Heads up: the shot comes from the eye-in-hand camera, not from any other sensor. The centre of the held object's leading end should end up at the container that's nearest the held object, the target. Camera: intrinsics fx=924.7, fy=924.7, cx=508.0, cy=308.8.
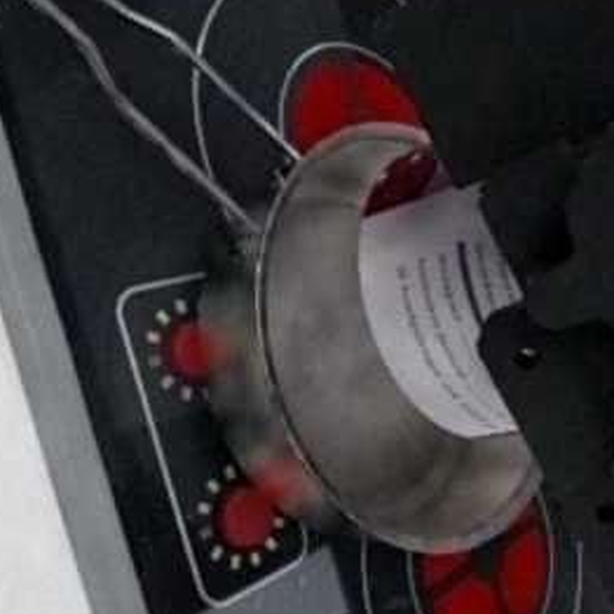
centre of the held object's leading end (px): [466, 289]

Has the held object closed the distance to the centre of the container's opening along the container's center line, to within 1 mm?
no
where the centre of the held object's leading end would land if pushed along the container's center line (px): [415, 304]

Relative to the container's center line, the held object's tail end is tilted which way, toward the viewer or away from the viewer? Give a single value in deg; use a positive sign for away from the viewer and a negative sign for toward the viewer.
0.9
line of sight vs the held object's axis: 52.0 degrees
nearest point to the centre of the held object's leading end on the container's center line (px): [487, 317]
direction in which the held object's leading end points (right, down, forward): [-0.79, 0.19, 0.58]
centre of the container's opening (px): [436, 330]

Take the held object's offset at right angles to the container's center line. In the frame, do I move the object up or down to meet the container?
down

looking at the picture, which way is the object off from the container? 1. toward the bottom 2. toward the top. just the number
2

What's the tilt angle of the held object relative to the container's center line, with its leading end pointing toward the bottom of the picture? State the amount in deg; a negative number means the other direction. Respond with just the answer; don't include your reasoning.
-0.6
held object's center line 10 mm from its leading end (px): [503, 280]
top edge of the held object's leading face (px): [429, 145]
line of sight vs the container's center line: 48.7 degrees

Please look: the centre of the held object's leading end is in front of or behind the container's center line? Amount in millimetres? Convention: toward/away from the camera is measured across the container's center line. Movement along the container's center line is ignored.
4.6 mm in front

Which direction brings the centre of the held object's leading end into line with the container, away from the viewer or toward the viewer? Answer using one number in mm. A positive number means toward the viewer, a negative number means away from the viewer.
-4.6
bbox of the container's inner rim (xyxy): [266, 131, 556, 541]
